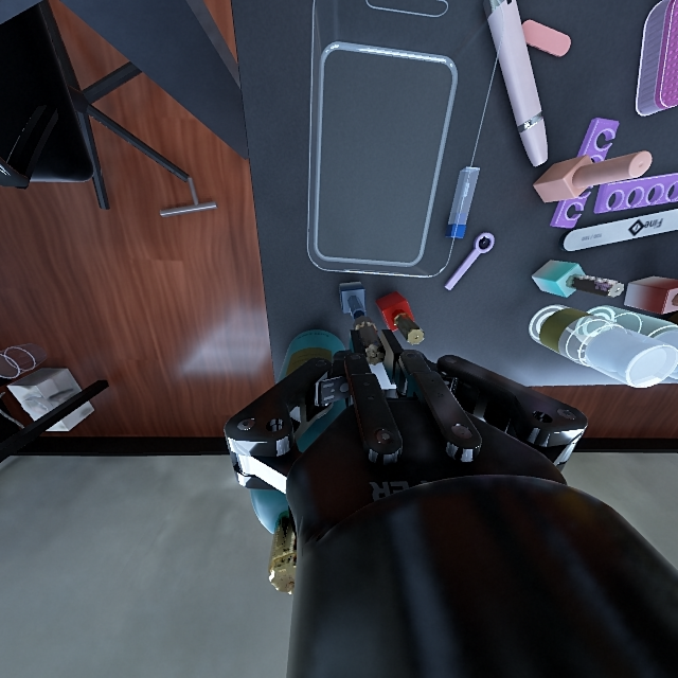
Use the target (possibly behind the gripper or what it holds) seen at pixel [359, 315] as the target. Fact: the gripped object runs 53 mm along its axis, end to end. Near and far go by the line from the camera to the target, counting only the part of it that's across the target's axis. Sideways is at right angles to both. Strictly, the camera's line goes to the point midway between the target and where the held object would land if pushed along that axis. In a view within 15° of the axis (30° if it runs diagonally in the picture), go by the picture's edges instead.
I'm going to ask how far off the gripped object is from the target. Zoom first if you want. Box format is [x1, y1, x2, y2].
[310, 260, 420, 370]
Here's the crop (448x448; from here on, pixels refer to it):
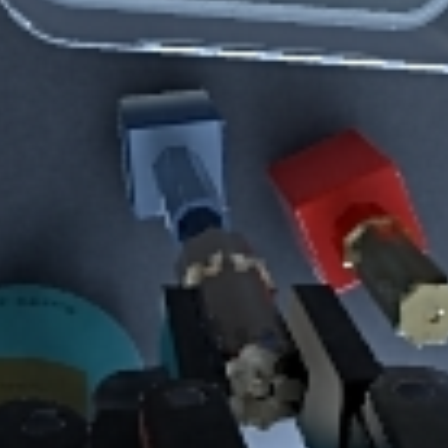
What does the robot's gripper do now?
Shift the gripped object 3.4 mm to the near side. Then push it straight on.
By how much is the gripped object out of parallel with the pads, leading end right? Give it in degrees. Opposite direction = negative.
0
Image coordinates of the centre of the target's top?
(199, 228)
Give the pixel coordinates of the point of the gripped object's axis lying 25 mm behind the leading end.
(234, 315)
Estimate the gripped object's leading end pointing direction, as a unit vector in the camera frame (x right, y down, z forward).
[-0.05, -0.42, 0.90]
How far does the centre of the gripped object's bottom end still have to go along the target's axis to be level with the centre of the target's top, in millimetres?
Can't tell exactly from this far: probably 2 to 25 mm. A closer look would help.
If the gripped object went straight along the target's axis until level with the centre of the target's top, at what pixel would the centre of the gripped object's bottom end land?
(206, 241)
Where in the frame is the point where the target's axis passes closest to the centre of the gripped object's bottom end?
(208, 251)
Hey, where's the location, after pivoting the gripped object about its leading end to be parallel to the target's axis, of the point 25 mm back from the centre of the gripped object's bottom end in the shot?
(233, 312)
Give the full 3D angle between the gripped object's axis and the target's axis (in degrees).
2
